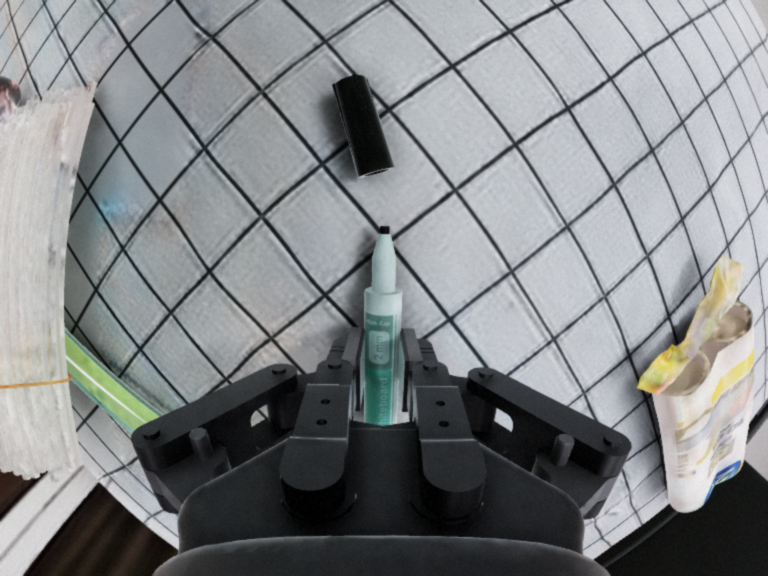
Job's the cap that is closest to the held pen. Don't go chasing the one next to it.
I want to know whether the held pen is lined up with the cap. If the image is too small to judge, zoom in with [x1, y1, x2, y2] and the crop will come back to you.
[260, 140, 440, 320]
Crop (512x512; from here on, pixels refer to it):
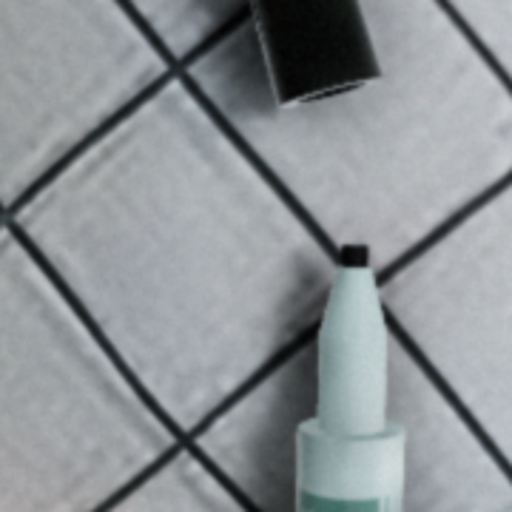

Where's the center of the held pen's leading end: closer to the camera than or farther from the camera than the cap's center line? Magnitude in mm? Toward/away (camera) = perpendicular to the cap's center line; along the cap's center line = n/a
Can't tell exactly from this view: probably between 6 mm closer and 14 mm farther. I'd look again from closer, or from another side.

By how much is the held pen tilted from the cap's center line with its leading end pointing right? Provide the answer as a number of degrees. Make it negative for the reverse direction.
+17

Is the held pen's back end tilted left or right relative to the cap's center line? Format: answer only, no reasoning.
left
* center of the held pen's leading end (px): (355, 245)
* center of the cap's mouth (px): (331, 93)
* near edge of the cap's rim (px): (330, 89)
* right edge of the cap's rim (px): (365, 83)
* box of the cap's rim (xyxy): [297, 83, 365, 103]
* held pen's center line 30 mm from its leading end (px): (350, 445)
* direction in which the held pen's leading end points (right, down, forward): [0.02, -0.97, -0.23]
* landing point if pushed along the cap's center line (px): (313, 98)
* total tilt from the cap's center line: 17°
